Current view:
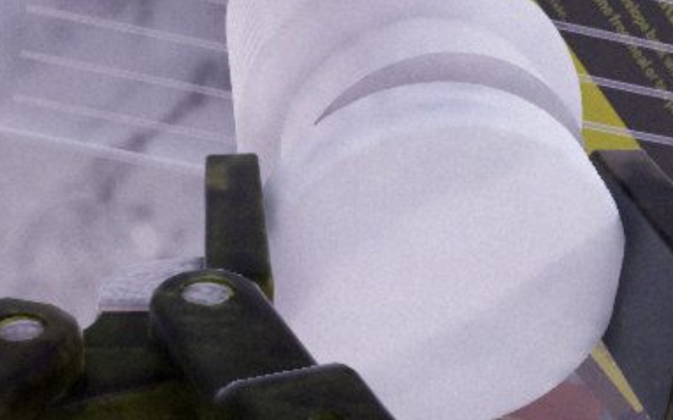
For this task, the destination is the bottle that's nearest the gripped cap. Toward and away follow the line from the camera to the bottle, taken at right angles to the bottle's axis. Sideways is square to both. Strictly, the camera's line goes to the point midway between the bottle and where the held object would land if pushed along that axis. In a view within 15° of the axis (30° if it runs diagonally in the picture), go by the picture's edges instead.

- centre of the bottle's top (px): (438, 197)
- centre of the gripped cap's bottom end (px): (423, 243)
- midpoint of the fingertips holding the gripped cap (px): (414, 213)
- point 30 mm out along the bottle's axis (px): (487, 301)
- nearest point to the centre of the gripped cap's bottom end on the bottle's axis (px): (447, 216)
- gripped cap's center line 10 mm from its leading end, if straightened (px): (437, 277)
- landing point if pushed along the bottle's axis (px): (415, 223)
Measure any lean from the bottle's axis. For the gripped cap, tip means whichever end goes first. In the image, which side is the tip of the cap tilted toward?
Right
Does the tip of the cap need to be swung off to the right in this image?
No.
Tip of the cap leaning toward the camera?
Yes
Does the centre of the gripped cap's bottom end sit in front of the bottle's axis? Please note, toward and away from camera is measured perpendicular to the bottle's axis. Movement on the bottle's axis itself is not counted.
no
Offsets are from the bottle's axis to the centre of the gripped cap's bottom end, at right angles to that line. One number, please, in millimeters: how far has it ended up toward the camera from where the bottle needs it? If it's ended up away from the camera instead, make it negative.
-2 mm
